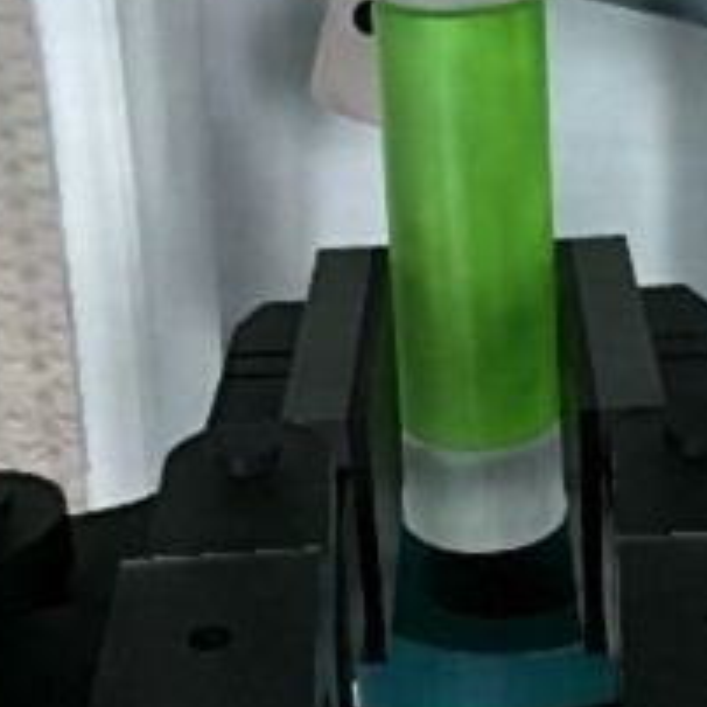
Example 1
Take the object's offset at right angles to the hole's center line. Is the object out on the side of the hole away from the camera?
Yes
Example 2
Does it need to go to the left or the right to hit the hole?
right
